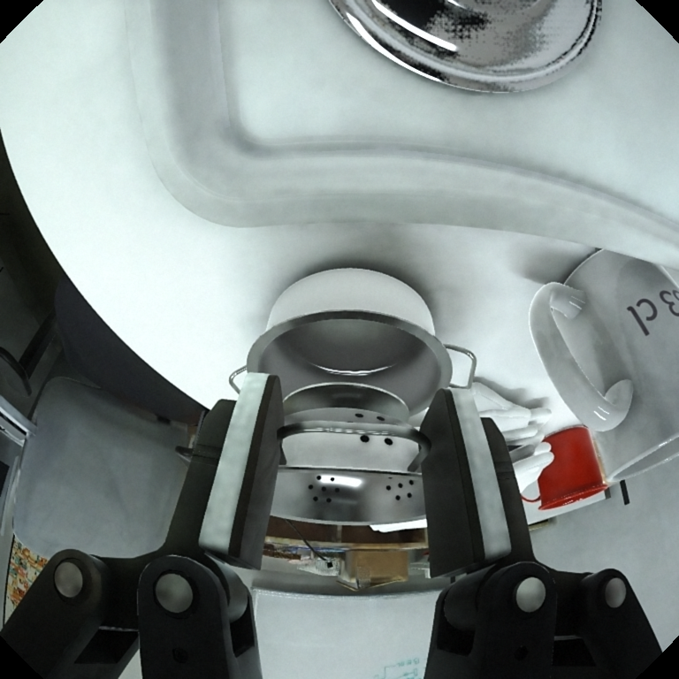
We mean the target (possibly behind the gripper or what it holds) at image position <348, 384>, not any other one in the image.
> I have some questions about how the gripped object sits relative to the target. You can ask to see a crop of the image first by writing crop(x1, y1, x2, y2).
crop(180, 210, 550, 580)
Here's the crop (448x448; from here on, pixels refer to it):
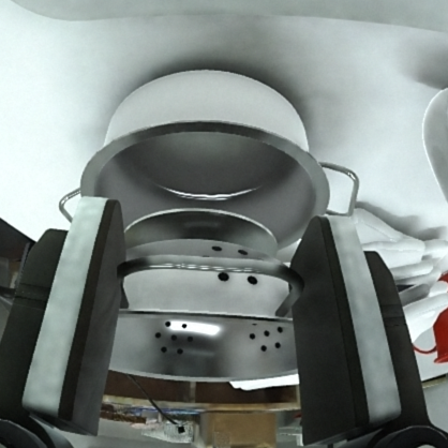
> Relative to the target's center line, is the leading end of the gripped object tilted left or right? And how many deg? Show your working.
Leading end at (198, 251)
30 mm back along its center line: (194, 331)
If it were straight, that would be at (195, 331)
The difference has a component of 0.1 px left
At about 3.07 px/mm, that's 0.1 / 3.07 = 0.0 mm
Its rear end leans asin(0.0 / 30) = 0° that way
Answer: 0 degrees
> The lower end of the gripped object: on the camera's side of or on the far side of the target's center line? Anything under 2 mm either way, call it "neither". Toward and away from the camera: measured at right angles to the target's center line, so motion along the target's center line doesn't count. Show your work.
Leading end at (198, 251), target at (204, 211)
Gap along the axis ≈ 20.0 mm
Pushed straight in, it lands at (200, 205)
Its miss has a component of 6.2 px towards the camera
Scale that way ≈ 1.35 px/mm
Offset = 6.2 / 1.35 = 4.6 mm
Answer: camera's side
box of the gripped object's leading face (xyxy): [121, 208, 277, 281]
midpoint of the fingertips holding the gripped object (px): (210, 238)
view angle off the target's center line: 58 degrees
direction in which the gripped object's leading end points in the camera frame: [0.05, -0.75, 0.66]
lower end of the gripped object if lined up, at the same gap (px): (202, 256)
